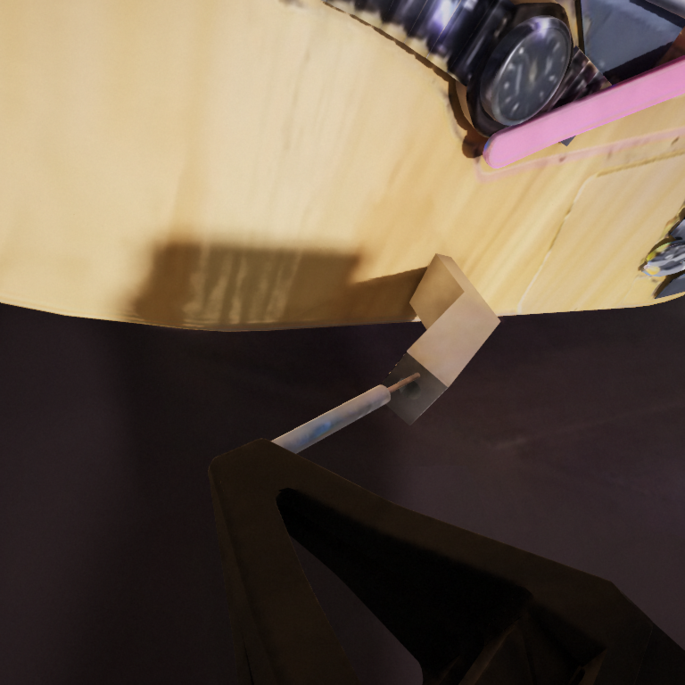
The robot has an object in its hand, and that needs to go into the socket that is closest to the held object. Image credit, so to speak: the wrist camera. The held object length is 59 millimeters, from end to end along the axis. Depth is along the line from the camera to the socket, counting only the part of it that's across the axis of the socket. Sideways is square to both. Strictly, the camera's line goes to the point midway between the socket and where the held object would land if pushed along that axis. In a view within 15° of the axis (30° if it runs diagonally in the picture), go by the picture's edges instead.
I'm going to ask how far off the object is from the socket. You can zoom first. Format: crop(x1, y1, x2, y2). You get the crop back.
crop(340, 330, 500, 490)
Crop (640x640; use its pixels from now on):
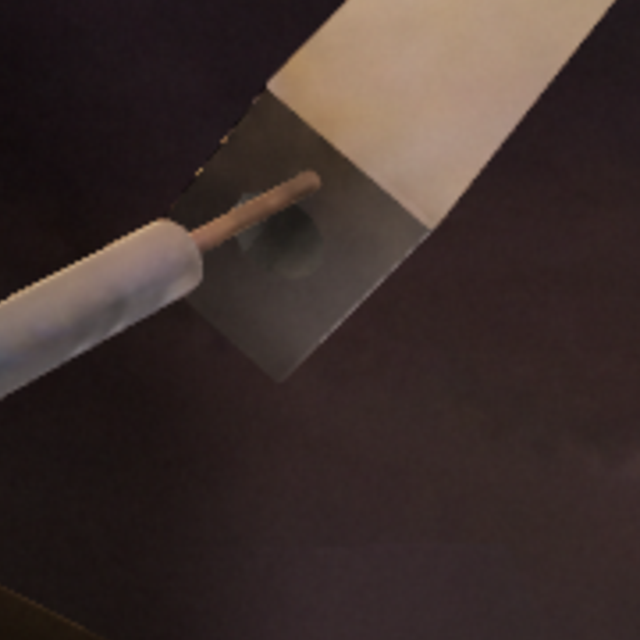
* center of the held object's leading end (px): x=312, y=180
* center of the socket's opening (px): x=276, y=235
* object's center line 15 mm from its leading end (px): x=168, y=257
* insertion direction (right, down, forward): [0.58, -0.50, 0.64]
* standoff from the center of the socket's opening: 1.4 mm
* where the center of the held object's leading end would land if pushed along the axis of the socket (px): x=321, y=170
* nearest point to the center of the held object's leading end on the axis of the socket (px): x=267, y=245
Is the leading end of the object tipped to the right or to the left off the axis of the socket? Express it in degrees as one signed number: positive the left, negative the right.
-15
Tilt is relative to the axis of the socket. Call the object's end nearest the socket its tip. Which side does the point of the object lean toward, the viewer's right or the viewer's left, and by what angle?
The viewer's right, 15°
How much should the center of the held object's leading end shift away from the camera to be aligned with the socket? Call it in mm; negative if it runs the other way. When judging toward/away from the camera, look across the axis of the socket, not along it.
8.7
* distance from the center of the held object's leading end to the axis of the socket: 8.7 mm
